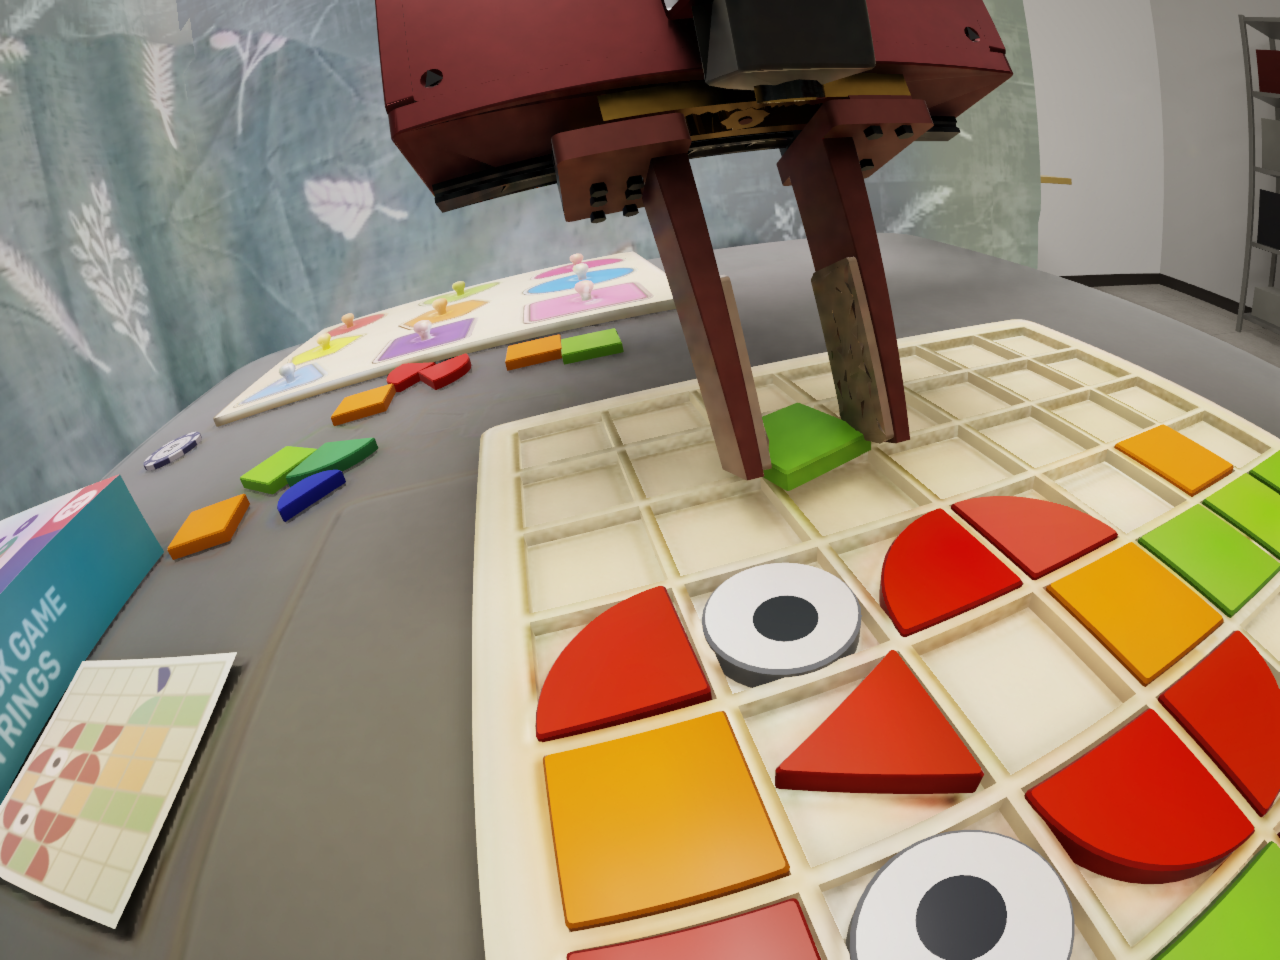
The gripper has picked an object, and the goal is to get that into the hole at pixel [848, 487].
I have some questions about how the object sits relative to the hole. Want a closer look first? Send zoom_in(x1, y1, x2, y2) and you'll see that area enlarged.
zoom_in(630, 240, 1080, 690)
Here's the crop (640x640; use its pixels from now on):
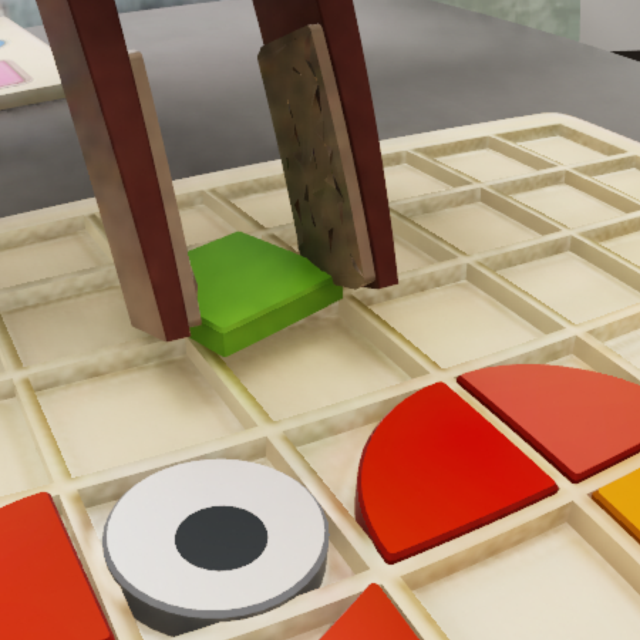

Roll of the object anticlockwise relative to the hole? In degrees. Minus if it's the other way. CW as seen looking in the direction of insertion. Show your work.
Across its lower end, its midline runs from (171, 327) to (289, 273)
Matched to the hole, that would run from (160, 318) to (302, 280)
So it's rolled about 16° anticlockwise
Answer: 16

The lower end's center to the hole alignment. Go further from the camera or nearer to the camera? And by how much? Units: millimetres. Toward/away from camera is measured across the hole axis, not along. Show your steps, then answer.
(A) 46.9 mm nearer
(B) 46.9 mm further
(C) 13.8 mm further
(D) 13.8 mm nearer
Lower end at (233, 299), hole at (310, 351)
Gap along the axis ≈ 1.7 mm
Pushed straight in, it lands at (234, 308)
Its miss has a component of 44.0 px further from the camera
Scale that way ≈ 3.18 px/mm
Offset = 44.0 / 3.18 = 13.8 mm
Answer: D

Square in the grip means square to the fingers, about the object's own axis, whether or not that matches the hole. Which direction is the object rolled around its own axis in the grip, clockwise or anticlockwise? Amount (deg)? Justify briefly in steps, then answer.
Across its lower end, its midline runs from (171, 327) to (289, 273)
Square in the fingers, that would run from (159, 316) to (303, 282)
So it's rolled about 19° anticlockwise
Answer: 19° anticlockwise

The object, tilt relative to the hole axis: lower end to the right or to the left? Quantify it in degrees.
1° right
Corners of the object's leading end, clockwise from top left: (125, 301), (240, 252), (344, 297), (224, 358)
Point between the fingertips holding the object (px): (259, 299)
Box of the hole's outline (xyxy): [197, 295, 431, 422]
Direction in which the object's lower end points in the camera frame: [0.18, 0.86, 0.48]
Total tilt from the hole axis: 1°
